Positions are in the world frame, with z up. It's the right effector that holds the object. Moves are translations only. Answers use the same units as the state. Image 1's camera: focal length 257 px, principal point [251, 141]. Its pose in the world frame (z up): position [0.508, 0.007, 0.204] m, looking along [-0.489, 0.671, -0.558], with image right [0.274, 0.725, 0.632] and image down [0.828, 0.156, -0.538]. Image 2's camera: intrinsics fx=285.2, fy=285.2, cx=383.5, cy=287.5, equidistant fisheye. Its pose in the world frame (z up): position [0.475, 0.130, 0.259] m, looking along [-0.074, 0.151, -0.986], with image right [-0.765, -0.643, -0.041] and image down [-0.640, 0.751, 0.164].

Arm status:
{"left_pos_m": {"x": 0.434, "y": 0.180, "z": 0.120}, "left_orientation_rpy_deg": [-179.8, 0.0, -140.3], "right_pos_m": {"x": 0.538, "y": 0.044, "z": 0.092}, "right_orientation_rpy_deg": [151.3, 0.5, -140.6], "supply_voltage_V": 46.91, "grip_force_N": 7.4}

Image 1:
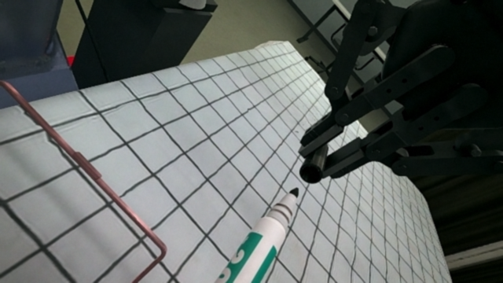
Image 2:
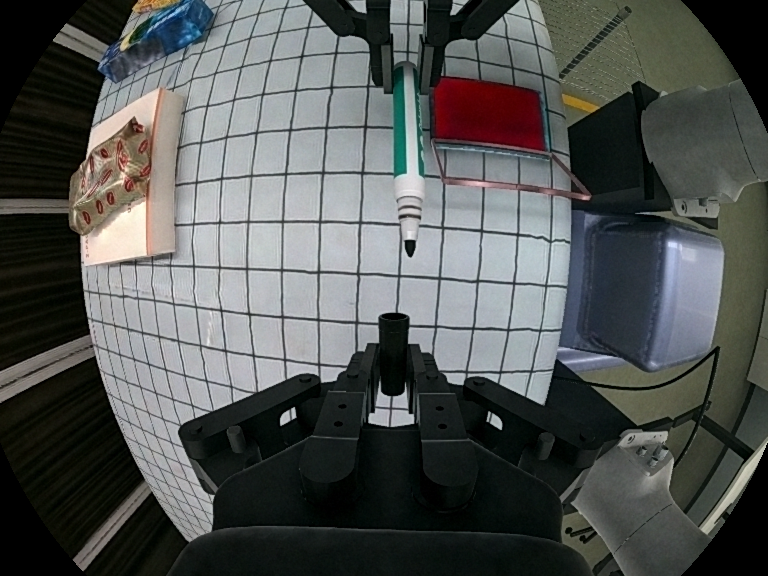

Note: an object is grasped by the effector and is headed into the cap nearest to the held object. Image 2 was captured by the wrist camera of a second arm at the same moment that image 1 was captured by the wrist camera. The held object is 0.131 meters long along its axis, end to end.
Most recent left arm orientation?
[-179.8, 0.0, -140.3]
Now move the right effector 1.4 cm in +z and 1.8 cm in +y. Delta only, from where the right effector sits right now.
{"x": 0.000, "y": 0.018, "z": 0.014}
